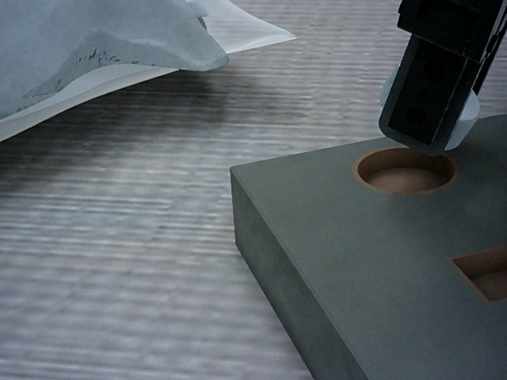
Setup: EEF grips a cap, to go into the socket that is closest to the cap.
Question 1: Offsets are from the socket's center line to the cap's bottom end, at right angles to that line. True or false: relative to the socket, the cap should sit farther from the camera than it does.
False

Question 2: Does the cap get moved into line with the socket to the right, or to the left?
left

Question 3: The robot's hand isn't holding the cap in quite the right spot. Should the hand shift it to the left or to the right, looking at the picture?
It should shift it to the left.

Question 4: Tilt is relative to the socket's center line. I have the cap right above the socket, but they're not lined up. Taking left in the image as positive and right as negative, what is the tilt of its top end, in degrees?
-31°

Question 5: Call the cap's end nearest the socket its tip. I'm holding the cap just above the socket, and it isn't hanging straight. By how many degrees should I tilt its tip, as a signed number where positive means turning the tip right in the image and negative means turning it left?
31°

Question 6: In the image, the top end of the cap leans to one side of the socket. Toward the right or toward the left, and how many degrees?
Toward the right, 31°

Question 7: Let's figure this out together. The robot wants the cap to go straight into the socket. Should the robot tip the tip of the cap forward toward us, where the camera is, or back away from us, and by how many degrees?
Forward toward us, 10 degrees.

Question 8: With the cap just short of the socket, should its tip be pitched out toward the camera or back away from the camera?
Out toward the camera
